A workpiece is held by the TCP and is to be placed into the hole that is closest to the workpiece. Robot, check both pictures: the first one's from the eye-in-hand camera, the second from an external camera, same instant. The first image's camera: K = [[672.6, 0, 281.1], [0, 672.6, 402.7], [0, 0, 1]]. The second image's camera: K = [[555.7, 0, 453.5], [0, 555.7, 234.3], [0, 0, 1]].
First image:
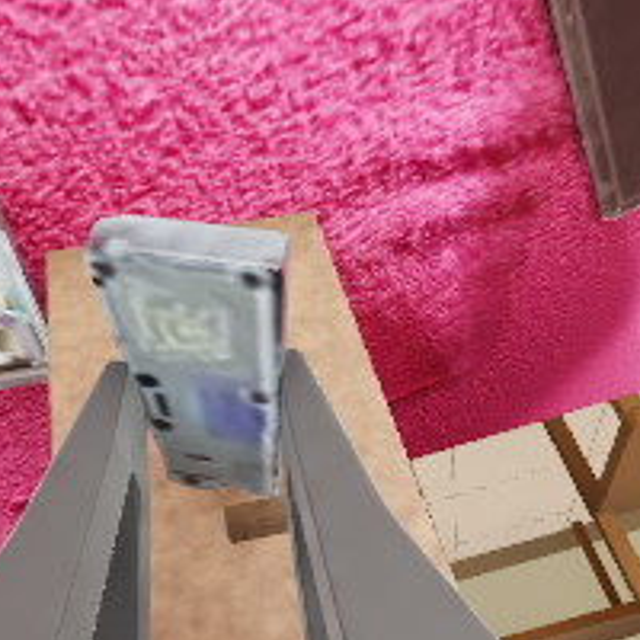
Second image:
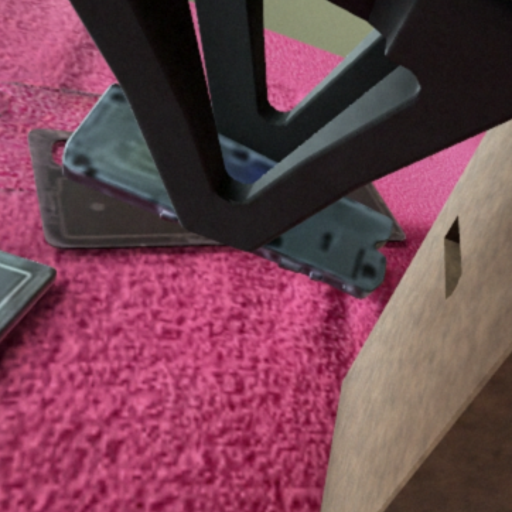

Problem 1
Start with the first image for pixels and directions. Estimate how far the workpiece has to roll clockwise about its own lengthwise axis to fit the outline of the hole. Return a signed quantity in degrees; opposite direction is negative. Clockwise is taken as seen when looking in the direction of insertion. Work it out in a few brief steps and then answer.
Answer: Across its leading end, its midline runs from (178,475) to (272,489)
Matched to the hole, that would run from (177,492) to (272,472)
So it's rolled about 22° clockwise
Final answer: -22
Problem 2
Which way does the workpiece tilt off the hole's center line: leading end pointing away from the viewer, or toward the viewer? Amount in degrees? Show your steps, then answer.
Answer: If it were straight, the workpiece would be seen about 29° from end-on
It's seen about 23° from end-on
Its back end leans 29 - 23 = 6° toward the viewer, so its leading end points away from the viewer
Final answer: 6° away
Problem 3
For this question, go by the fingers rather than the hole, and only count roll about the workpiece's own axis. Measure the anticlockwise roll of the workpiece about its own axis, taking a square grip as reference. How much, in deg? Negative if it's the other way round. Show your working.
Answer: Across its leading end, its midline runs from (178,475) to (272,489)
Square in the fingers, that would run from (176,486) to (273,478)
So it's rolled about 14° clockwise
Final answer: -14
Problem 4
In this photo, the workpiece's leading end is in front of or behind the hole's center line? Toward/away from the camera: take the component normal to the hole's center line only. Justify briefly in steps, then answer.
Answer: The first image: leading end at (225,482), hole at (283,513)
The second image: leading end at (386,261), hole at (452,256)
Let g be the gap along the axis, d the offset away from the first image's camera, and s the offset to the right in the first image
s ≈ -11.0 mm
In the first image it looks 6.0 mm out along the axis: 0.44 g + 0.9 d + 0.08 s = 6.0
In the second image it looks 13.9 mm out along the axis: 0.96 g + 0.19 d + 0.22 s = 13.9
Solving: g = 17.1 mm, d = -0.7 mm
Final answer: In front
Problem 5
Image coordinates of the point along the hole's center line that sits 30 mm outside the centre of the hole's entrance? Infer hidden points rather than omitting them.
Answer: (281,437)
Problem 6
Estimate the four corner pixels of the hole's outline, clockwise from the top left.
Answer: (217,507), (338,483), (350,519), (224,545)
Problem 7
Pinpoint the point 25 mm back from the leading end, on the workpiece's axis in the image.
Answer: (213,421)
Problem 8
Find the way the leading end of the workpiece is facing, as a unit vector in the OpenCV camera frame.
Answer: [0.00, 0.49, 0.87]
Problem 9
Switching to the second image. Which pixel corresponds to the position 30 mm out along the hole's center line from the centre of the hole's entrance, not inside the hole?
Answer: (341,214)
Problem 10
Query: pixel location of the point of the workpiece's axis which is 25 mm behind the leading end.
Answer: (284,216)
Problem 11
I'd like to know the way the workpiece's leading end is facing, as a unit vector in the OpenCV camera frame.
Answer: [0.84, 0.41, 0.35]
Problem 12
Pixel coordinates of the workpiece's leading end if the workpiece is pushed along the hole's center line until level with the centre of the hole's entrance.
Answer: (452,285)
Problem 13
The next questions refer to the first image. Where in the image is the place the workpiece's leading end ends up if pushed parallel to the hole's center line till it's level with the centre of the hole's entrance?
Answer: (231,522)
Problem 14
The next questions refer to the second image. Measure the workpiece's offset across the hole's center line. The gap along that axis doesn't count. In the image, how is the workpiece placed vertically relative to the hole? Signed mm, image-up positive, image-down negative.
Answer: -6.9 mm
